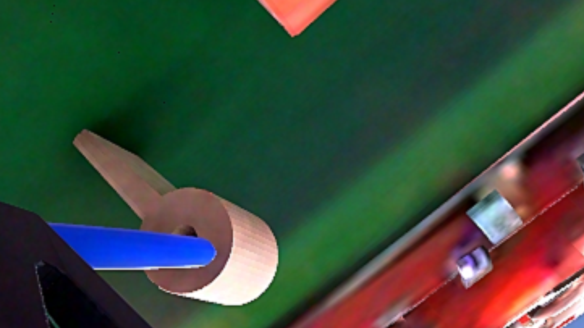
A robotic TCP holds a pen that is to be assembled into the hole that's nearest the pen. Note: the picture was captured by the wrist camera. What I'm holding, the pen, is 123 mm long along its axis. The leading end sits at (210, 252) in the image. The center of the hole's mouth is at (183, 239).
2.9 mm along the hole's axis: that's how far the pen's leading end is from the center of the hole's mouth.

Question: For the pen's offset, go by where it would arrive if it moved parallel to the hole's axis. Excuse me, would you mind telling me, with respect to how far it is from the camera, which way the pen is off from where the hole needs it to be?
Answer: Too near the camera
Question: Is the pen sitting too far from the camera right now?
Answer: No
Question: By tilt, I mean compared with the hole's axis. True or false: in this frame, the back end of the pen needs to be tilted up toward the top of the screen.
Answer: True
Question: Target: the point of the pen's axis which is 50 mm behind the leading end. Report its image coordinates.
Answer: (87, 247)
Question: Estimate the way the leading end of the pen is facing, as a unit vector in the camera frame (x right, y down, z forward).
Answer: [0.49, 0.15, 0.86]
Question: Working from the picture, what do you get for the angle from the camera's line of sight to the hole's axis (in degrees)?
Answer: 28°
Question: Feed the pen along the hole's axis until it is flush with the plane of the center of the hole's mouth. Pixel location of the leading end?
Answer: (215, 254)
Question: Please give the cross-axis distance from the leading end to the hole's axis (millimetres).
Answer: 9.4 mm
